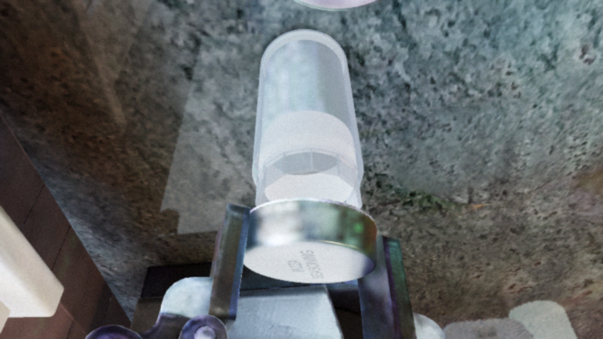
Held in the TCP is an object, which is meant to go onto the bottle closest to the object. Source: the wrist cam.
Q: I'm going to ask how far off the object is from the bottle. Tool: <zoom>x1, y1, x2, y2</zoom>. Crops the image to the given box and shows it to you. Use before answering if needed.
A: <zoom>220, 130, 400, 310</zoom>
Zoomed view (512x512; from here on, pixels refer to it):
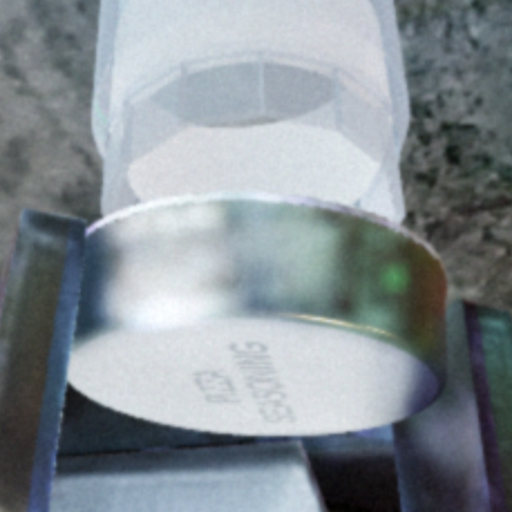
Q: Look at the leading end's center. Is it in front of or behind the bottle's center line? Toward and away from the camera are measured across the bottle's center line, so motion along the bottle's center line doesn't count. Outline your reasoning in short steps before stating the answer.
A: Leading end at (257, 272), bottle at (254, 212)
Gap along the axis ≈ 10.9 mm
Pushed straight on, it lands at (254, 201)
Its miss has a component of 10.9 px toward the viewer
Scale that way ≈ 4.94 px/mm
Offset = 10.9 / 4.94 = 2.2 mm
=> in front
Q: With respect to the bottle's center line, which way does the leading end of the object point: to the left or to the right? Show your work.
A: Leading end at (257, 272)
10 mm back along its center line: (253, 352)
If it were straight, that would be at (259, 343)
The difference has a component of 7.0 px to the left
At about 8.67 px/mm, that's 7.0 / 8.67 = 0.8 mm
Its rear end leans asin(0.8 / 10) = 5° that way, so its leading end points to the right
=> right
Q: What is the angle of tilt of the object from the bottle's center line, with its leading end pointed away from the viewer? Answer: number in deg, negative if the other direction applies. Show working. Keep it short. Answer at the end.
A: Leading end at (257, 272)
10 mm back along its center line: (253, 352)
If it were straight, that would be at (259, 343)
The difference has a component of 10.5 px away from the viewer
At about 4.71 px/mm, that's 10.5 / 4.71 = 2.2 mm
Its rear end leans asin(2.2 / 10) = 13° that way, so its leading end points toward the viewer
=> -13
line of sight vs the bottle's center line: 52°
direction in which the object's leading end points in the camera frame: [0.06, -0.87, 0.50]
